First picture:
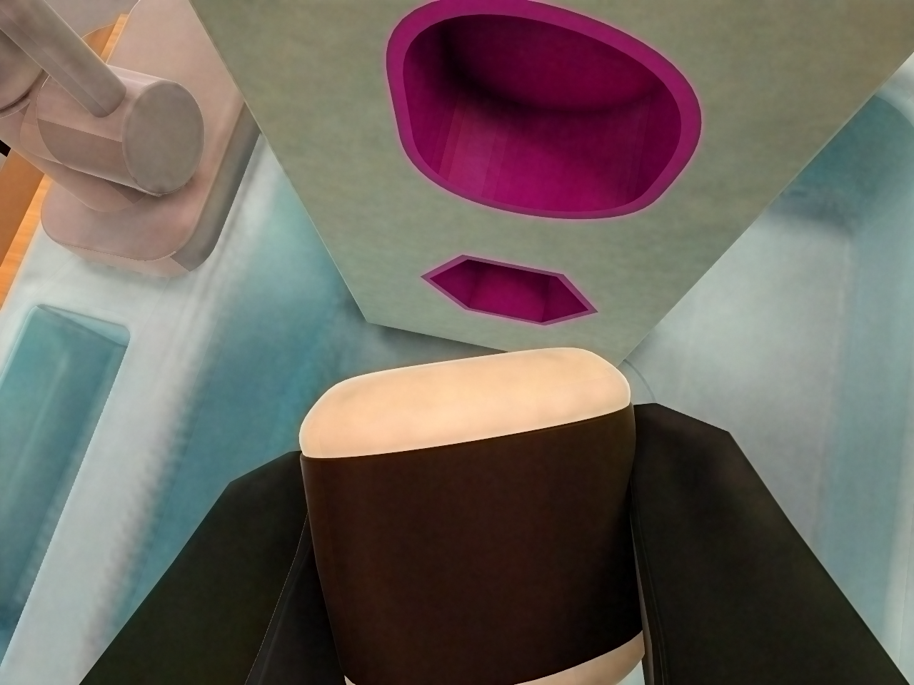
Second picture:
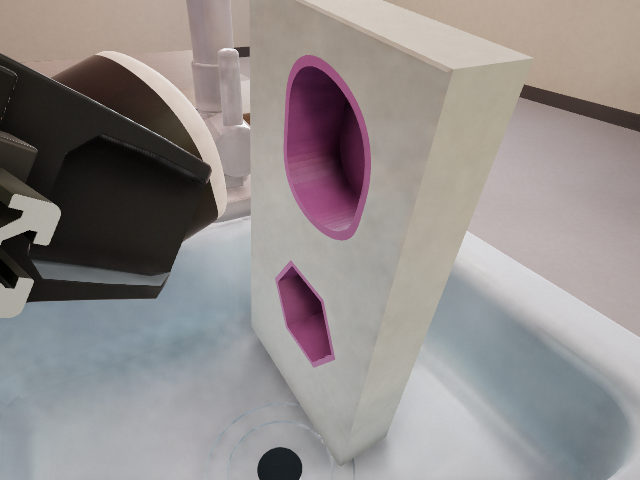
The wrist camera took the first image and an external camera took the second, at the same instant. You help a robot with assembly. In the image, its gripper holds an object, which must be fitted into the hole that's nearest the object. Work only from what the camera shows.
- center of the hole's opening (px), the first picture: [531, 133]
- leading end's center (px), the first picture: [455, 359]
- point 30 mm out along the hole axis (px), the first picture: [488, 331]
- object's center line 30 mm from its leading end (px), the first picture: [494, 630]
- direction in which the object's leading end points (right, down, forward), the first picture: [-0.14, -0.99, 0.04]
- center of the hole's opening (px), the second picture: [319, 152]
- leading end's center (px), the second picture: [179, 132]
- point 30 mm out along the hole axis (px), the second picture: [216, 175]
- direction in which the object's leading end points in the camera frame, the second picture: [0.61, -0.62, 0.49]
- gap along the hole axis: 37.3 mm
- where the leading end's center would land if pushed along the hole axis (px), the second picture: [318, 109]
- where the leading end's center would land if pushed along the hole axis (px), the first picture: [520, 78]
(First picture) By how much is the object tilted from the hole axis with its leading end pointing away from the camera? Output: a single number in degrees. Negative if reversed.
-12.7
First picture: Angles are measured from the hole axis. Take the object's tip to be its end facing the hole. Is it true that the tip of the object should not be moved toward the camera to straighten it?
Yes
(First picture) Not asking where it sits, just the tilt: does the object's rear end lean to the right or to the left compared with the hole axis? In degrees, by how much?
right, 20.7°
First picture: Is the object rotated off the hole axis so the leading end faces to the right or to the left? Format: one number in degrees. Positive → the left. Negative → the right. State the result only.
20.7
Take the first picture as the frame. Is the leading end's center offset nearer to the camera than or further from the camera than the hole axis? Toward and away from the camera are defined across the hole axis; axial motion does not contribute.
nearer
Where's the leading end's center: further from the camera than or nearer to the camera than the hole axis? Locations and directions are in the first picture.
nearer
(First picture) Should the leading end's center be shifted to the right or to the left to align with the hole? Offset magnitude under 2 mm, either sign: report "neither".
right
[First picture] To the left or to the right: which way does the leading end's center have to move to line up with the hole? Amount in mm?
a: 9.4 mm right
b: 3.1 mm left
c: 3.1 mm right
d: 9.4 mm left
c
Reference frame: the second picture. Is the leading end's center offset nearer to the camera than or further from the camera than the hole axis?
nearer
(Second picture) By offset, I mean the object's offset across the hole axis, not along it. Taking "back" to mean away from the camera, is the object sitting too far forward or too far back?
too far forward
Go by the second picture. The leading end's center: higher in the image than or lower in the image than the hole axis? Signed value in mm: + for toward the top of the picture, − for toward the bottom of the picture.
11.2
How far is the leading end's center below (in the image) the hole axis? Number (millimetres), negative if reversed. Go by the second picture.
-11.2
